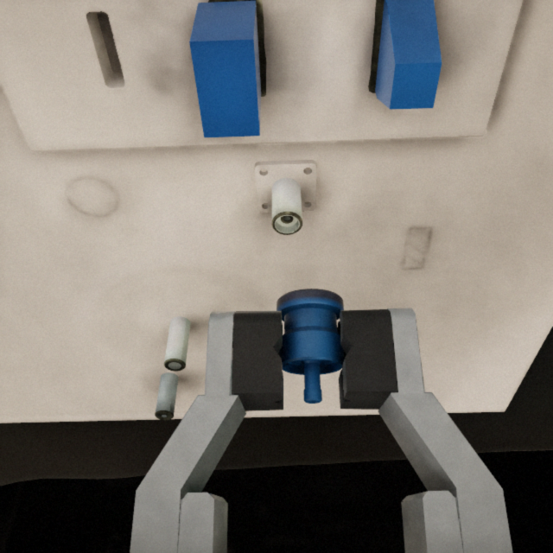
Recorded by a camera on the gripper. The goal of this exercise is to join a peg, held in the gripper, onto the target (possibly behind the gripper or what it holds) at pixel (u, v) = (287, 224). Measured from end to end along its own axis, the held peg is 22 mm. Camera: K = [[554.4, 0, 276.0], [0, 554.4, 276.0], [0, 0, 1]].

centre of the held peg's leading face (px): (309,300)
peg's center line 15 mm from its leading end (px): (311,368)
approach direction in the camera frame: [-0.01, -0.74, 0.67]
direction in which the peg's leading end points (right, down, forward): [0.00, -0.91, 0.41]

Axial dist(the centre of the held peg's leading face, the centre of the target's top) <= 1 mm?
no
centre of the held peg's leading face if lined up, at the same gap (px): (290,325)
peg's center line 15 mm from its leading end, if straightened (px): (313,358)
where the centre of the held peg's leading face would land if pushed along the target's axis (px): (303,199)

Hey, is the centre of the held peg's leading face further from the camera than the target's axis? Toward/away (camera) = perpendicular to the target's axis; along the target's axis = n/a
no

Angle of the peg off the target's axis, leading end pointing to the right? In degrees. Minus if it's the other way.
1

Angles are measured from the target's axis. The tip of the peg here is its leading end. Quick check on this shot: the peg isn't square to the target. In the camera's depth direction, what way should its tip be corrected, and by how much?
Away from the camera, 18°

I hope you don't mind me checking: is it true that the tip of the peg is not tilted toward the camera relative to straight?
No
